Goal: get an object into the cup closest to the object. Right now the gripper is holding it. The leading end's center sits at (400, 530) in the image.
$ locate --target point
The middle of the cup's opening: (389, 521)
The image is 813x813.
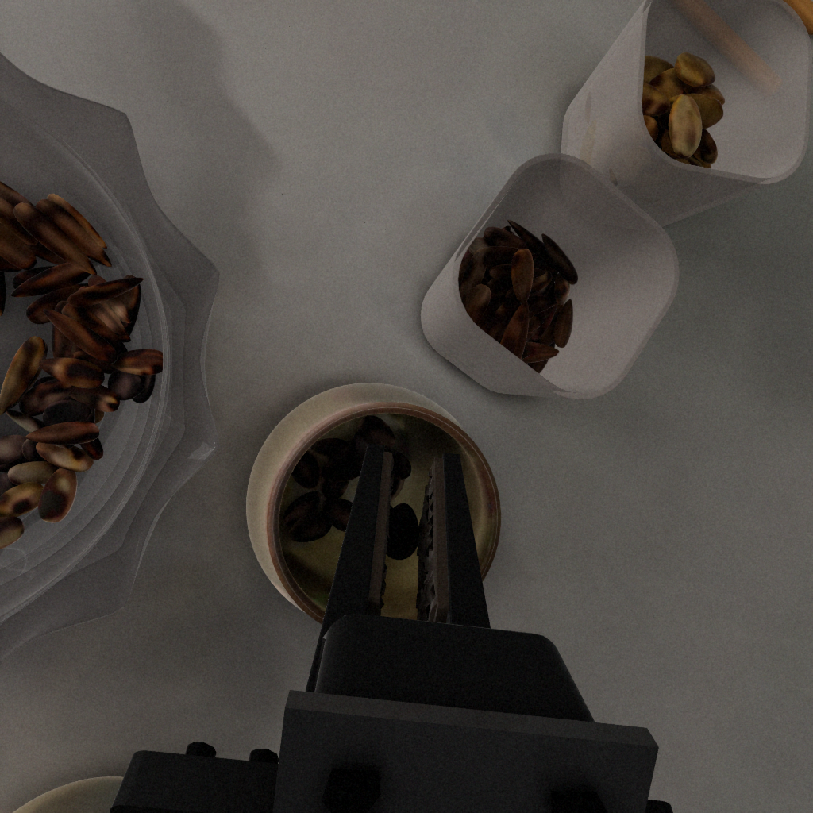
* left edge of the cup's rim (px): (276, 525)
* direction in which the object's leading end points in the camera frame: [-0.12, 0.09, 0.99]
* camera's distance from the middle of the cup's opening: 16.2 cm
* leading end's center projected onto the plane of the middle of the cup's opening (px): (396, 526)
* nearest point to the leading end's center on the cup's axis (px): (393, 525)

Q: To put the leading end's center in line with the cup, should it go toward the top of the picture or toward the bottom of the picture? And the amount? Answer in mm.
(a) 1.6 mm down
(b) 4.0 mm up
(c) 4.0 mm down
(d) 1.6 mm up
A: d
